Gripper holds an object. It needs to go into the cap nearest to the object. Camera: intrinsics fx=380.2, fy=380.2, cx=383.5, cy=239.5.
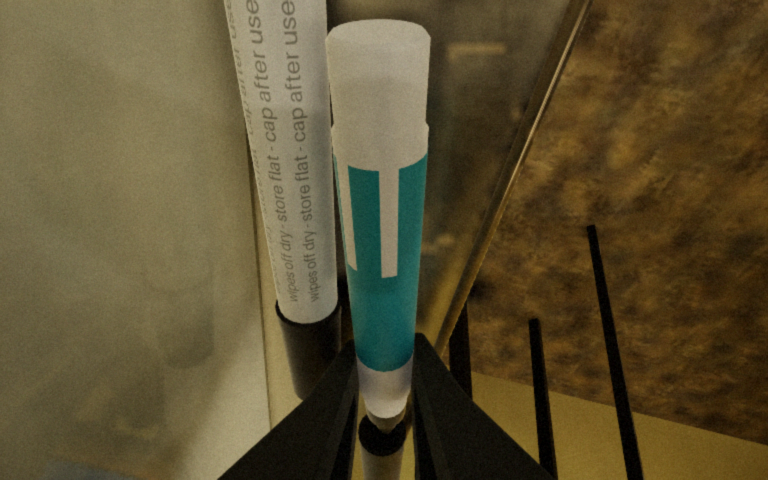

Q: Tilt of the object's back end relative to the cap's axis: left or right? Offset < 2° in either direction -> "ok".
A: ok

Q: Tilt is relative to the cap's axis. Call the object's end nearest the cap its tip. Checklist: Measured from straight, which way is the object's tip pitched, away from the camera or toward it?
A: The tip is pitched 4° away from the camera.

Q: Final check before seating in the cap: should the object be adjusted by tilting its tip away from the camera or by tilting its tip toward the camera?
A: It should be adjusted by tilting its tip 4° toward the camera.

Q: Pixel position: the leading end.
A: [386, 430]

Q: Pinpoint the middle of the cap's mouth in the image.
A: [382, 431]

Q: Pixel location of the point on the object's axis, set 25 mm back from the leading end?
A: [385, 399]

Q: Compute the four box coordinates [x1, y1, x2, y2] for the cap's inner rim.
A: [362, 412, 401, 451]

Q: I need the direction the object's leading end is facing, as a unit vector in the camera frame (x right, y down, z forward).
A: [0.01, 0.74, 0.67]

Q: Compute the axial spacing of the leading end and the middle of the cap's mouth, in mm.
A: 1.2

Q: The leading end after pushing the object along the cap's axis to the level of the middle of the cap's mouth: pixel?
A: [386, 432]

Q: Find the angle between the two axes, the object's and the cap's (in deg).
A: 4
